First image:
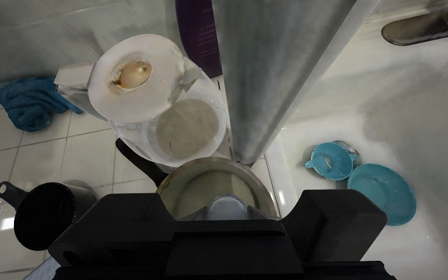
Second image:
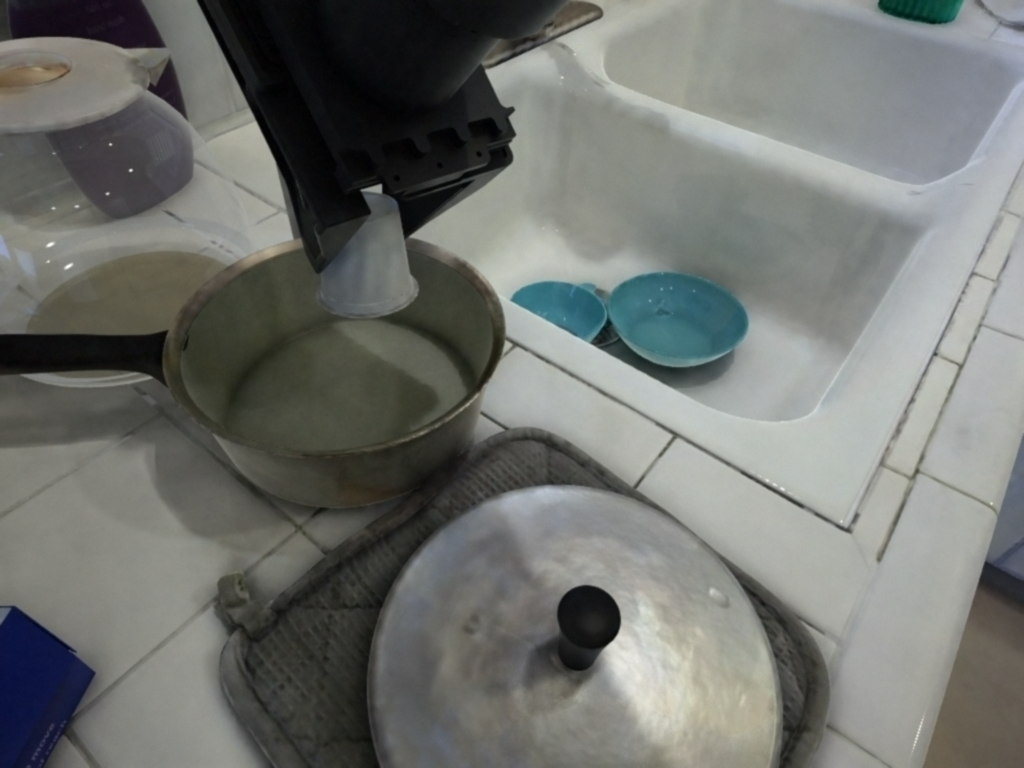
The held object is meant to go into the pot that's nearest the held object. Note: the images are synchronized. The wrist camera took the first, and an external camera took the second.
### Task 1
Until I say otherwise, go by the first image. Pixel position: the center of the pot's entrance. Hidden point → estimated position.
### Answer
x=209, y=223

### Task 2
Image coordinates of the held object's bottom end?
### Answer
x=227, y=217

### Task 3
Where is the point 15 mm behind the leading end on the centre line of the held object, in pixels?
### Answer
x=227, y=218

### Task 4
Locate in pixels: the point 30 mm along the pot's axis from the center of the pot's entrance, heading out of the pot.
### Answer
x=203, y=232

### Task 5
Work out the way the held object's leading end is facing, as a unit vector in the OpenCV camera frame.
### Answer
[0.02, 0.40, 0.92]

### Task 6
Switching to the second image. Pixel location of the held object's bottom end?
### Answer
x=368, y=291

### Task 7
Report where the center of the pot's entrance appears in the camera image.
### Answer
x=340, y=325

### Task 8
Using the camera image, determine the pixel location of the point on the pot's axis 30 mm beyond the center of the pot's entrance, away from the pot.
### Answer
x=331, y=277

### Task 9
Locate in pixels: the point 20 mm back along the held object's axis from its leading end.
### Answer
x=363, y=255

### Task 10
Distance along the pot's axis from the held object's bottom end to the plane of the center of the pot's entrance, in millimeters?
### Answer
5.0 mm

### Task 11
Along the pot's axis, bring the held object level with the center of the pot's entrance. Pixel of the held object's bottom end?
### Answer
x=369, y=298

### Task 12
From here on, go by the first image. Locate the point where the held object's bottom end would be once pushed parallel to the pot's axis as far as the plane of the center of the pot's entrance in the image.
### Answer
x=227, y=216

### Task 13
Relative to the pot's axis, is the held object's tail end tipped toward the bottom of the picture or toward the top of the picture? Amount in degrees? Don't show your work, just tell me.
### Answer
7 deg up

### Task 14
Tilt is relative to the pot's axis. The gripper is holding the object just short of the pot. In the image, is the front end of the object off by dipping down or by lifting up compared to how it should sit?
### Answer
down

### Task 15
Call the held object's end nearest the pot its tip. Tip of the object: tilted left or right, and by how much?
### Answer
Left by 5°

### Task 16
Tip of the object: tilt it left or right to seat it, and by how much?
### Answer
Right by 5°

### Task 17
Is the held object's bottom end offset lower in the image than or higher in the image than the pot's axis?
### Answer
higher

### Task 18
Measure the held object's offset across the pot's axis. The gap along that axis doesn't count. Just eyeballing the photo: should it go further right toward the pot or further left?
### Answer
It should go further left.

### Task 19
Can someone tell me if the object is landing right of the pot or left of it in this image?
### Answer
It's landing right of it.

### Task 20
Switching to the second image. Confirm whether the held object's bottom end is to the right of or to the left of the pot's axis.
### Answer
right

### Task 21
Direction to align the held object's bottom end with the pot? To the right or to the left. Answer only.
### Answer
left
